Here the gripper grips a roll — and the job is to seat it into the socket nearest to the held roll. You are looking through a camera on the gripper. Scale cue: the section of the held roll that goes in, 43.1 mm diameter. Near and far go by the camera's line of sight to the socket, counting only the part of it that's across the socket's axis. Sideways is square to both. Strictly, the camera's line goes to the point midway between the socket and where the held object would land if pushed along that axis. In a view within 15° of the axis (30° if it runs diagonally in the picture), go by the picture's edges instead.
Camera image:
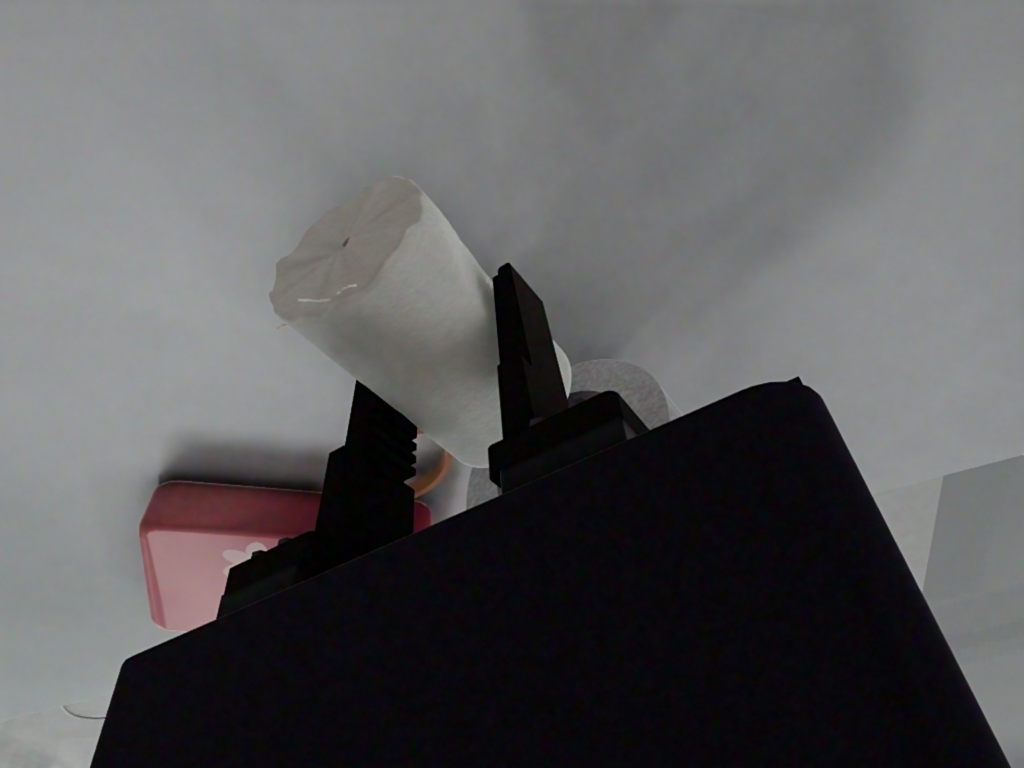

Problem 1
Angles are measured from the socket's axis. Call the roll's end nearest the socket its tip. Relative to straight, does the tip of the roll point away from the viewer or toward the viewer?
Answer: away
